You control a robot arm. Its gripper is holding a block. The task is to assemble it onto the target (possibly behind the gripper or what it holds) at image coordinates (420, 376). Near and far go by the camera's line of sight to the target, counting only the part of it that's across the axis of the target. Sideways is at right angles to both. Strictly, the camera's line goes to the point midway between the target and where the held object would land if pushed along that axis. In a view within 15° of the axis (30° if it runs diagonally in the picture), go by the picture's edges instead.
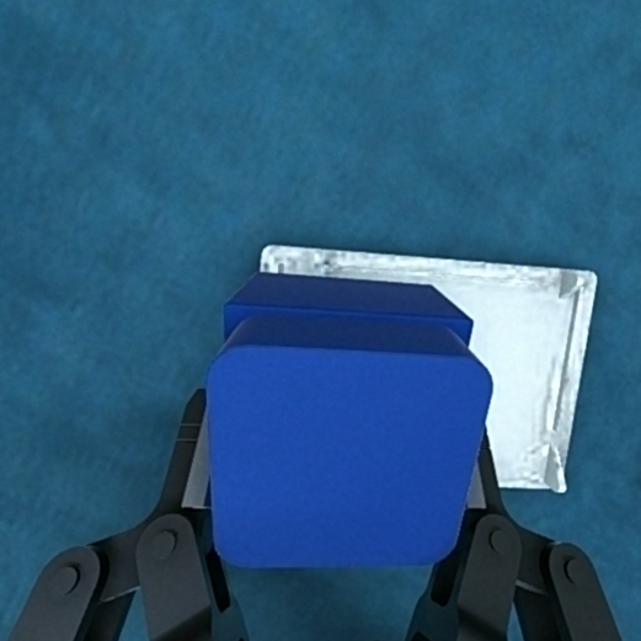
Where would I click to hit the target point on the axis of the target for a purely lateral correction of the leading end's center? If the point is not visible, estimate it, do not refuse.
(428, 385)
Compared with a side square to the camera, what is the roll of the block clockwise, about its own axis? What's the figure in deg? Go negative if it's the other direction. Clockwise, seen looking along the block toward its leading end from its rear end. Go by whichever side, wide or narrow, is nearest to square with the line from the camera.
8
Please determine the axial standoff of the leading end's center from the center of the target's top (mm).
12 mm
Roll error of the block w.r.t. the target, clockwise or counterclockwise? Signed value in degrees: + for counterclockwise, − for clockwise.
0
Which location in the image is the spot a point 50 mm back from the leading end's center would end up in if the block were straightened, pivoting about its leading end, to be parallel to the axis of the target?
(345, 414)
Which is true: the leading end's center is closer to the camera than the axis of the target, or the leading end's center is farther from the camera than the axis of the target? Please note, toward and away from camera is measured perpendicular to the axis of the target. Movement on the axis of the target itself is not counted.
closer
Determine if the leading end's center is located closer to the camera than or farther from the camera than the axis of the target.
closer
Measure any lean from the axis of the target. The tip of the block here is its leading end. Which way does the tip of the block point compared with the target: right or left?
Right
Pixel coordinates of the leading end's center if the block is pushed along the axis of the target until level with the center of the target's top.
(339, 351)
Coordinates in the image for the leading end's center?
(340, 359)
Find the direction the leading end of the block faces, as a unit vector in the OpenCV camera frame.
[-0.08, -0.31, 0.95]
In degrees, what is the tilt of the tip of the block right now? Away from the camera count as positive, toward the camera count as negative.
-10°
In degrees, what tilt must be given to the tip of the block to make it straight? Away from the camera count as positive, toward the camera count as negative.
+10°
